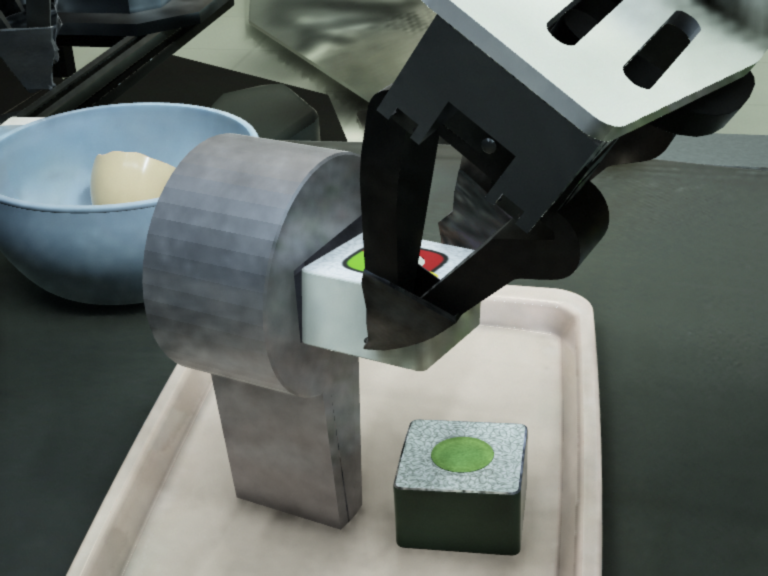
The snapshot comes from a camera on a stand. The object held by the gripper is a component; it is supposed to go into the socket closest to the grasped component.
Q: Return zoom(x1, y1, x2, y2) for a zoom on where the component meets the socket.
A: zoom(230, 160, 490, 420)
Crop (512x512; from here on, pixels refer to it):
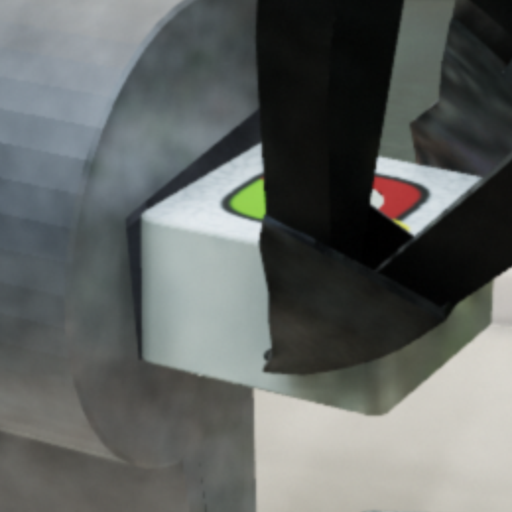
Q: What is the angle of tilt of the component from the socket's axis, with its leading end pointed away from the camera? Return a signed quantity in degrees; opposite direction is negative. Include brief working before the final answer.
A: Leading end at [205, 243]
10 mm back along its center line: [267, 257]
If it were straight, that would be at [267, 257]
The difference has a component of 0.3 px farther from the camera
At about 3.26 px/mm, that's 0.3 / 3.26 = 0.1 mm
Its back end leans asin(0.1 / 10) = 1° that way, so its leading end points closer to the camera
Answer: -1
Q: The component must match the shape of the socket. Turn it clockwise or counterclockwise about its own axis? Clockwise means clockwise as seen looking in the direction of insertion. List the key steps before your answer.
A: Across its leading end, its midline runs from [204, 313] to [205, 172]
Matched to the socket, that would run from [209, 309] to [200, 176]
So it's rolled about 7° clockwise
Answer: counterclockwise
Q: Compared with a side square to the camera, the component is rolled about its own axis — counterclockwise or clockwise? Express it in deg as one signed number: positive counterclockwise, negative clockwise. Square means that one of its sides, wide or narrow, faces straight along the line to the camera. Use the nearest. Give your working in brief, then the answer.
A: Across its leading end, its midline runs from [204, 313] to [205, 172]
Square to the camera, that would run from [188, 317] to [221, 170]
So it's rolled about 25° counterclockwise
Answer: +25
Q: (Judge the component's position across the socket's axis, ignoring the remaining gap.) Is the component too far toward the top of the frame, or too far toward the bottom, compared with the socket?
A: Too far toward the bottom
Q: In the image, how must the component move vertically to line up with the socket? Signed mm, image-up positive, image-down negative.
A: +2.0 mm
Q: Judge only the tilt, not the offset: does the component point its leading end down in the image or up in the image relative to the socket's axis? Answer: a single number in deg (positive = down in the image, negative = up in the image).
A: 0
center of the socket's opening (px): [204, 228]
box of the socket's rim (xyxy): [125, 102, 274, 361]
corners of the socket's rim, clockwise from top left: [125, 218], [265, 102], [274, 238], [139, 361]
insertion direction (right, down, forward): [-0.88, -0.18, 0.44]
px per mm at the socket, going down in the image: 7.1
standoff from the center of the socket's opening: 1.1 mm
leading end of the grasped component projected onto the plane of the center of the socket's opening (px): [198, 242]
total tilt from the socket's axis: 1°
